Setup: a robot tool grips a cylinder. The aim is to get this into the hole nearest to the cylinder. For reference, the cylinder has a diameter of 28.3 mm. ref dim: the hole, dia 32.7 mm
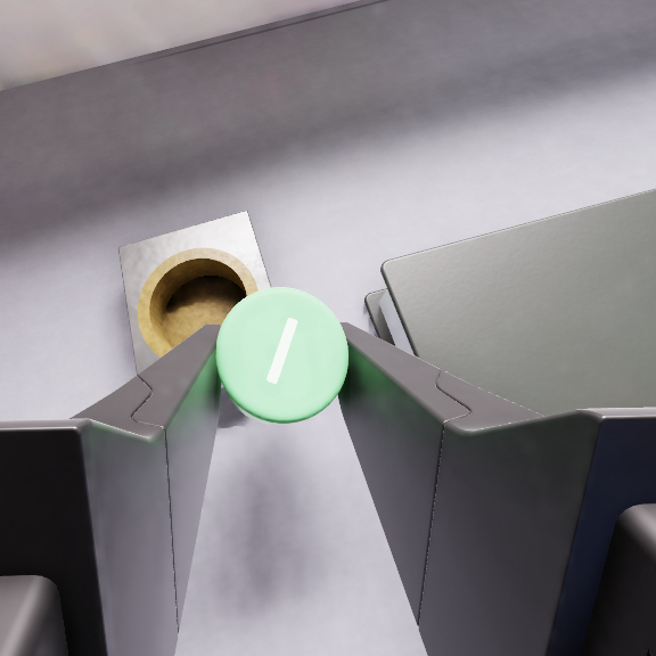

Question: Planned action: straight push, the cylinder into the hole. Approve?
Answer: No. Tilt the cylinder's top 6° left, pivoting on its bottom. Shift the cylinder 2.55 cm left and 2.31 cm up in the image. Then guide it straight in.
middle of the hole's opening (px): (198, 303)
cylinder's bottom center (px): (274, 368)
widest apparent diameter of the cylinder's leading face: 109 px
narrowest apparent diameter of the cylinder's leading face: 104 px
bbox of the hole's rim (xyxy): [149, 258, 247, 354]
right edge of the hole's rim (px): (247, 302)
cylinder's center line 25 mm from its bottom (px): (281, 352)
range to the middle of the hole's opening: 14.4 cm
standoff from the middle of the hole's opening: 1.51 cm
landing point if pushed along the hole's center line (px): (276, 375)
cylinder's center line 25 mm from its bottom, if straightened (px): (270, 350)
